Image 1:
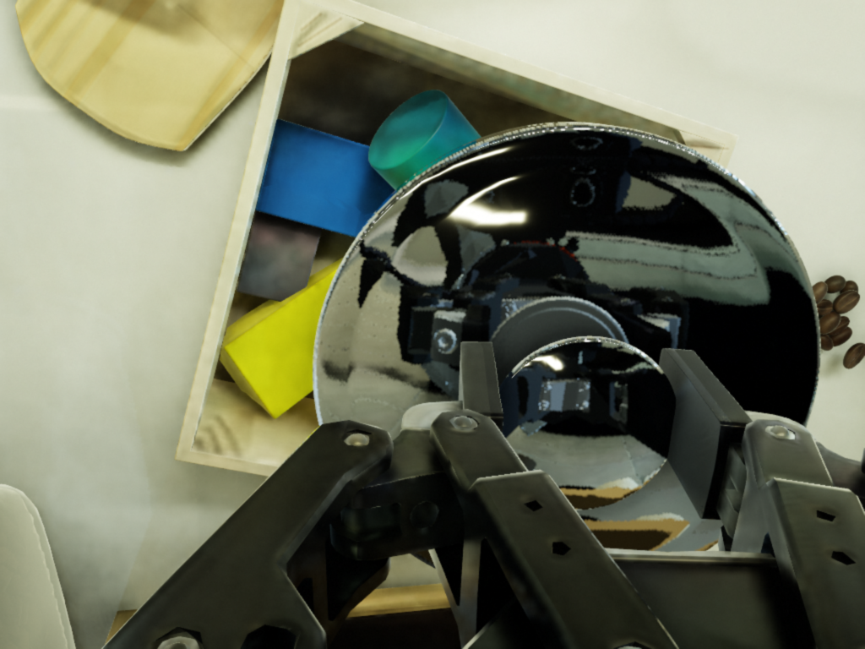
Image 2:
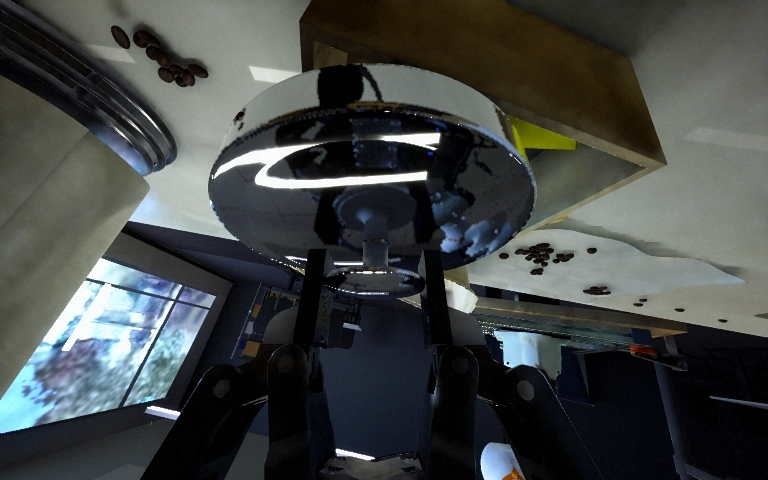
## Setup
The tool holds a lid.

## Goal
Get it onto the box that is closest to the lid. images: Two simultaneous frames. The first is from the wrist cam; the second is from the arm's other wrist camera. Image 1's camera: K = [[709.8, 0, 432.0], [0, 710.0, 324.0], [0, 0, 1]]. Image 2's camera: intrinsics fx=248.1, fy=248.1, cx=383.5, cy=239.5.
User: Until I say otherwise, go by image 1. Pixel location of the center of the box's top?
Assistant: (459, 296)
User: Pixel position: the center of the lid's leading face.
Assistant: (554, 363)
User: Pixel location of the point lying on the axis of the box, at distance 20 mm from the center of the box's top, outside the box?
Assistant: (476, 314)
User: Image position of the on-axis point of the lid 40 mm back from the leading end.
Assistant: (583, 428)
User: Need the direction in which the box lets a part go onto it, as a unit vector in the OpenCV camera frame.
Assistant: [-0.18, -0.27, 0.95]
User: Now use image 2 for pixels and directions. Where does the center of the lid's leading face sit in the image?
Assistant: (375, 206)
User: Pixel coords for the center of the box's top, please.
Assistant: (424, 202)
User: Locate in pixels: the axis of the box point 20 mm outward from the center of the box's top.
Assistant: (420, 234)
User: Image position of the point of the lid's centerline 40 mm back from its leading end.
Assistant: (374, 289)
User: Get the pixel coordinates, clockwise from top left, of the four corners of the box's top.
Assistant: (294, 15), (669, 163), (467, 263), (309, 220)
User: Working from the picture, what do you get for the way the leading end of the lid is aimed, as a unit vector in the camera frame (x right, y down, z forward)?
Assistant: [0.00, -0.90, 0.44]
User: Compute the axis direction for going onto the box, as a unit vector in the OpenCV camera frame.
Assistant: [0.18, -0.90, 0.40]
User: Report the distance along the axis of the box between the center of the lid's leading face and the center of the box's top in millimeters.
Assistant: 17 mm
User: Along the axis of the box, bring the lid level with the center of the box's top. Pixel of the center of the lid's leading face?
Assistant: (382, 178)
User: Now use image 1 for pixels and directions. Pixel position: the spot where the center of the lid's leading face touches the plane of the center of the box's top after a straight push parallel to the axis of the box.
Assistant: (535, 345)
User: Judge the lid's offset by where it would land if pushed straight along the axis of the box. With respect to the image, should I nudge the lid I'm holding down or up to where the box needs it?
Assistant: up
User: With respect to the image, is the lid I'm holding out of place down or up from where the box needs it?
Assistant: down
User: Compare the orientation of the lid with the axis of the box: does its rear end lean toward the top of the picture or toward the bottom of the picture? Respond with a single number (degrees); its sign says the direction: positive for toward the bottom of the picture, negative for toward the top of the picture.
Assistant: +2
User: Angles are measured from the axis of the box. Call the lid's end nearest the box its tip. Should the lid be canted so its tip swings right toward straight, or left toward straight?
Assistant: Left
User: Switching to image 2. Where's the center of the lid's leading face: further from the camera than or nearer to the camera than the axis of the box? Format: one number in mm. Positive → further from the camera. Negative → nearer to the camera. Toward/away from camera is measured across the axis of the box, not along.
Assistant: -14
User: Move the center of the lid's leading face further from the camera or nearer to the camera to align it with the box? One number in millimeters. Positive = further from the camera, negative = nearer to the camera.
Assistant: +14
